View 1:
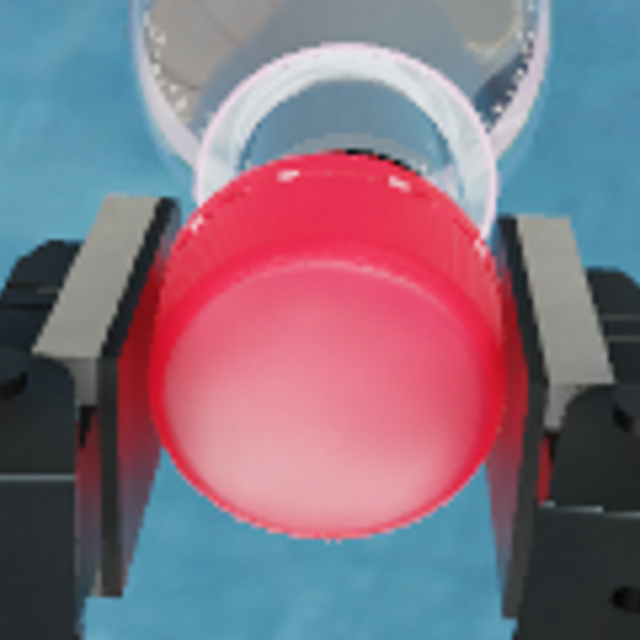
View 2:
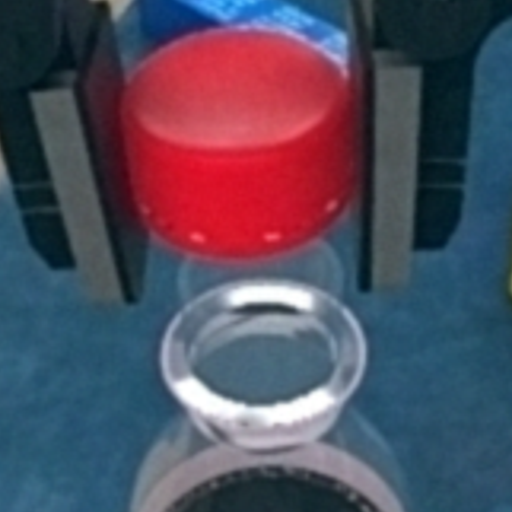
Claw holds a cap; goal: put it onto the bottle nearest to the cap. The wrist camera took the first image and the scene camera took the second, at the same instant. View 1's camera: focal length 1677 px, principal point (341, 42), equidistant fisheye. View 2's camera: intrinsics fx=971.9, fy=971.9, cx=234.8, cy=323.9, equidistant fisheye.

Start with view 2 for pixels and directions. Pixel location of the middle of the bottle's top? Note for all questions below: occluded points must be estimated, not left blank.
(260, 274)
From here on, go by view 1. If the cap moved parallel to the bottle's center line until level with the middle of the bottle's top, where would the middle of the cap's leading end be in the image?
(330, 236)
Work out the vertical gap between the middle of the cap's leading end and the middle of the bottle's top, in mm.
16
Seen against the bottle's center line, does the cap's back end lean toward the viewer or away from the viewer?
Away
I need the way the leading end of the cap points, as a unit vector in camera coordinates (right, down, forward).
[0.02, -0.35, 0.94]
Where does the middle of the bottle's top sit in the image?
(348, 250)
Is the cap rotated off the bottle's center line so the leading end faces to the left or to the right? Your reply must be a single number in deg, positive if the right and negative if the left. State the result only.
+1
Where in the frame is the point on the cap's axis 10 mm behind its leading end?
(328, 363)
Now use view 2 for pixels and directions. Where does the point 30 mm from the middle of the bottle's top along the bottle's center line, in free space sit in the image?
(252, 105)
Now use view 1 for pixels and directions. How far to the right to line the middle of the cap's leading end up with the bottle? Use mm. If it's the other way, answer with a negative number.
+2
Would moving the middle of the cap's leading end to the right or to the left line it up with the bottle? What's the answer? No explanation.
Right
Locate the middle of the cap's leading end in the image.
(330, 305)
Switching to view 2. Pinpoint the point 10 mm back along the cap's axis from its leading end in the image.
(237, 126)
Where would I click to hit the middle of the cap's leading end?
(242, 181)
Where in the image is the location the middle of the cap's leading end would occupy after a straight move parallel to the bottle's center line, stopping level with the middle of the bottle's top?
(247, 267)
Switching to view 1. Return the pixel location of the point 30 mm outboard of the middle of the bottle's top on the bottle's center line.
(352, 391)
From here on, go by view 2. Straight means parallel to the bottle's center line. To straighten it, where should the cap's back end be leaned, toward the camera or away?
It should be leaned away from the camera.
